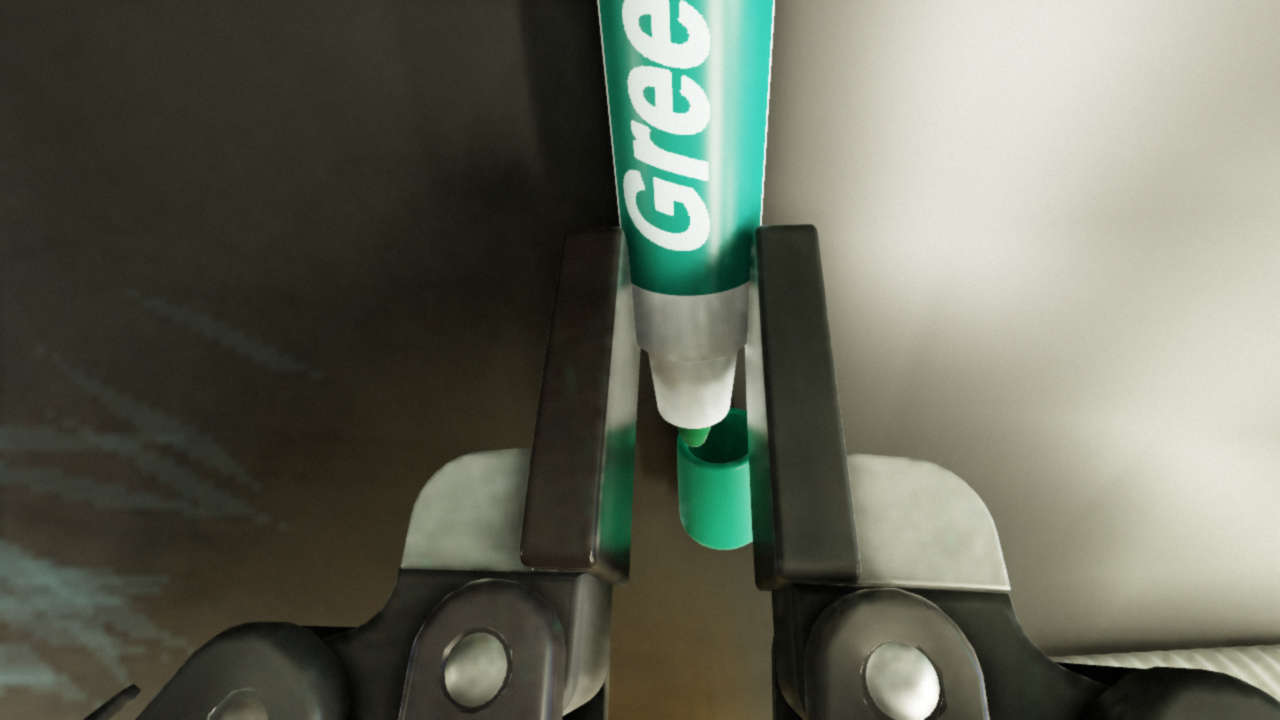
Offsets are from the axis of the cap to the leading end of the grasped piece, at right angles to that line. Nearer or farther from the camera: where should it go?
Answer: farther
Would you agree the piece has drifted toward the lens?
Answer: Yes
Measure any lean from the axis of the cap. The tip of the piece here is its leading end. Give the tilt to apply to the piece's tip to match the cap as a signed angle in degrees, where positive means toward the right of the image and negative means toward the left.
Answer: +6°
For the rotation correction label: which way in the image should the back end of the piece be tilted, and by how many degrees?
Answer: Left, 6°
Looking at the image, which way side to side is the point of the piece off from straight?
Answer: Left
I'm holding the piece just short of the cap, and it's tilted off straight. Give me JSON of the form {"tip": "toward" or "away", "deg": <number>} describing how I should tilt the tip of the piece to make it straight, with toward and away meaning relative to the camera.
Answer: {"tip": "away", "deg": 4}
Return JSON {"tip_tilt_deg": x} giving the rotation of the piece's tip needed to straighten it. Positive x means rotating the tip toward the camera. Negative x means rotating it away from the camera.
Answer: {"tip_tilt_deg": -4}
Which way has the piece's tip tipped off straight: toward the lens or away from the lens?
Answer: Toward the lens, by 4°.
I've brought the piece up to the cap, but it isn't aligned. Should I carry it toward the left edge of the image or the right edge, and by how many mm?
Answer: The right edge, 4.6 mm
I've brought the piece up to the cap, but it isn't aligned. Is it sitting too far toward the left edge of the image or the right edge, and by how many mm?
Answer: The left edge, 4.6 mm
